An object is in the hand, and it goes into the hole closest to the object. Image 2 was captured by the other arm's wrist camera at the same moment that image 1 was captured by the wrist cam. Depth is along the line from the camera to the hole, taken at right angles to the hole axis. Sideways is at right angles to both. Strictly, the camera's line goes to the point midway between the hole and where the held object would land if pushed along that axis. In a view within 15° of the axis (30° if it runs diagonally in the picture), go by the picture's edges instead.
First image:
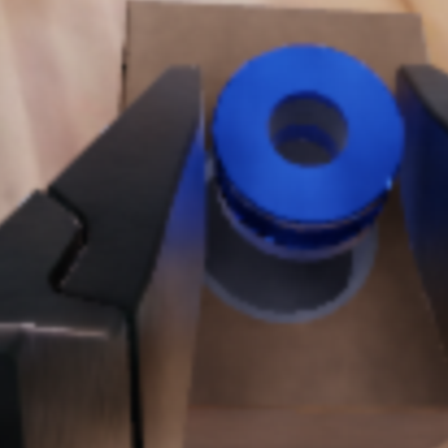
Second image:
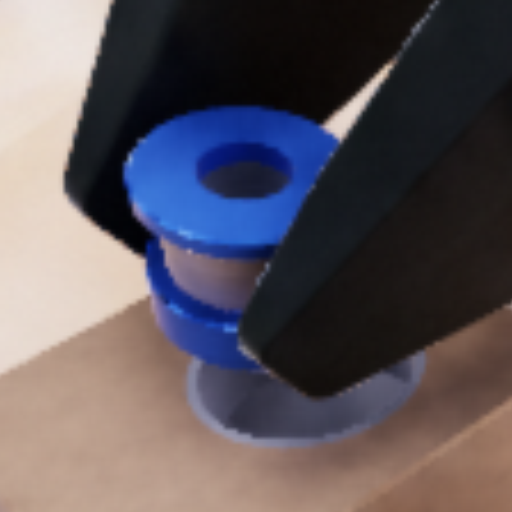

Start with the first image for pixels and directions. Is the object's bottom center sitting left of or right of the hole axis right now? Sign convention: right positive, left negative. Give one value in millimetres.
0

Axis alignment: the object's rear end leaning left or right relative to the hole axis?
left

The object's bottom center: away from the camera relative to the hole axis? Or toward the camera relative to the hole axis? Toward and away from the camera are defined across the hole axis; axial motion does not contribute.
away

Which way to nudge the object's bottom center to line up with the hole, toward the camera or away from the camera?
toward

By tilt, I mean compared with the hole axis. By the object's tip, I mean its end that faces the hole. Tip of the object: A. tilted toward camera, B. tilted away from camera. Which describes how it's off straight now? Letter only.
B

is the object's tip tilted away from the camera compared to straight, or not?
yes
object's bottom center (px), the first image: (300, 174)
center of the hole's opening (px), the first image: (278, 218)
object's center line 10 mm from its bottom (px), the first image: (305, 142)
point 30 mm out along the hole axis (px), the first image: (332, 104)
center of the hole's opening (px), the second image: (306, 366)
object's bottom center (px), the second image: (261, 302)
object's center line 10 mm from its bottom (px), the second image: (249, 211)
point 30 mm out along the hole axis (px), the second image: (227, 70)
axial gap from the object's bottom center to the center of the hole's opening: 8 mm
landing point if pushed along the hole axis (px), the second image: (281, 372)
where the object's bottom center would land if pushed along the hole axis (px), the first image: (287, 200)
